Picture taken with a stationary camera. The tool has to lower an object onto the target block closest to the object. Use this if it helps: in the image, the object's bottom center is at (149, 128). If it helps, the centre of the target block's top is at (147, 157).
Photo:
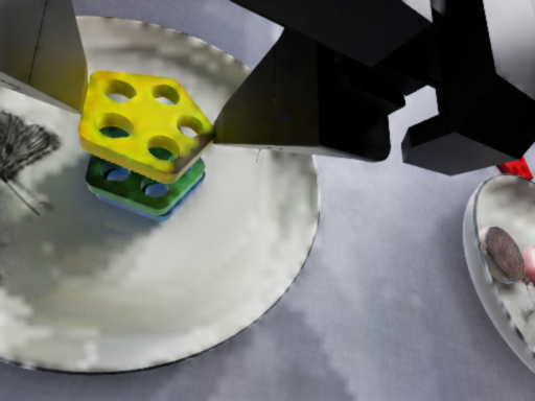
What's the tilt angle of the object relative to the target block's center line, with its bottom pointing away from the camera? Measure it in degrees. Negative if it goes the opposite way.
-3
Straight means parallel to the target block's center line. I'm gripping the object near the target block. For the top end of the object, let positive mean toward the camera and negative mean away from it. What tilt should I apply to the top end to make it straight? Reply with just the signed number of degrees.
3
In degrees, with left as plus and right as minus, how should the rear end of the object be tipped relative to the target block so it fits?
+8°
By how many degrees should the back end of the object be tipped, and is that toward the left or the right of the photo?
8°, toward the left.
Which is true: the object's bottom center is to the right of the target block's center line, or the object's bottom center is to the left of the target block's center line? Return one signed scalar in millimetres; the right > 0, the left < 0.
0.6
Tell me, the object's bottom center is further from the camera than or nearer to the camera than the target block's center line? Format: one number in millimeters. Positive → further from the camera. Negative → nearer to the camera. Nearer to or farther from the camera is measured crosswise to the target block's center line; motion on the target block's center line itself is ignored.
3.3
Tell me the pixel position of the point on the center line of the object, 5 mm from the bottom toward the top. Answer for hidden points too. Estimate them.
(151, 121)
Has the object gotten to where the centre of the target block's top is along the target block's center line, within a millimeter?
No
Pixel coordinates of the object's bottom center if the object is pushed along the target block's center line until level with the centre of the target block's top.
(149, 152)
